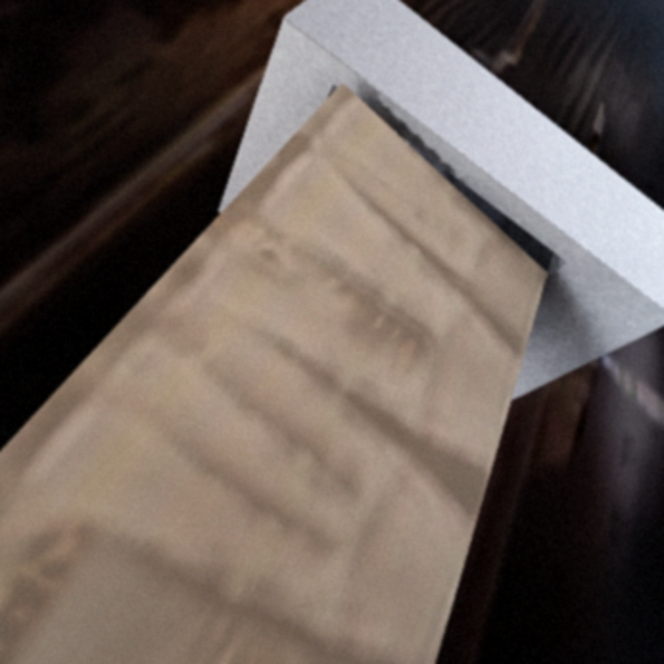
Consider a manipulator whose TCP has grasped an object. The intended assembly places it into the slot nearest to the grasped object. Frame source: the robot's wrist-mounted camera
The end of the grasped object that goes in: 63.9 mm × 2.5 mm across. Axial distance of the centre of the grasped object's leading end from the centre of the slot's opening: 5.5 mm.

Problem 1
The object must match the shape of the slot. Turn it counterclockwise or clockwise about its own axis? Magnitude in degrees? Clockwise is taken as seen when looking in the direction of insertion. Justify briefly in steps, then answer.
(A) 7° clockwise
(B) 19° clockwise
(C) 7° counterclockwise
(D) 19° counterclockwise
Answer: Across its leading end, its midline runs from [339, 86] to [543, 274]
Matched to the slot, that would run from [331, 100] to [556, 266]
So it's rolled about 7° clockwise
Answer: C
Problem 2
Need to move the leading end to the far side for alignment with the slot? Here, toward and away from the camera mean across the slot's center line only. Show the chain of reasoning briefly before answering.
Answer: Leading end at [447, 186], slot at [445, 186]
Gap along the axis ≈ 5.5 mm
Pushed straight in, it lands at [454, 173]
Its miss has a component of 16.5 px to the near side
Scale that way ≈ 3.57 px/mm
Offset = 16.5 / 3.57 = 4.6 mm
Answer: Yes
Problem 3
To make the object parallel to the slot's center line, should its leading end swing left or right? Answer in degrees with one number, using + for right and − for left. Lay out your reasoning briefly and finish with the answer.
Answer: Leading end at [447, 186]
50 mm back along its center line: [361, 346]
If it were straight, that would be at [355, 344]
The difference has a component of 6.6 px right
At about 5.78 px/mm, that's 6.6 / 5.78 = 1.1 mm
Its tail end leans asin(1.1 / 50) = 1° that way, so its leading end points left
Answer: +1
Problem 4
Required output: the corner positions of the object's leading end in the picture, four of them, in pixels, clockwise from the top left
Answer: [342, 82], [547, 272], [539, 277], [336, 90]
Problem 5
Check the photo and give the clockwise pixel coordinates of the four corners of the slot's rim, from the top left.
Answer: [333, 84], [567, 262], [545, 278], [321, 109]
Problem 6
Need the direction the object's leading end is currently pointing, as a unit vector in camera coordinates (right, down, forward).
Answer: [0.40, -0.71, 0.59]
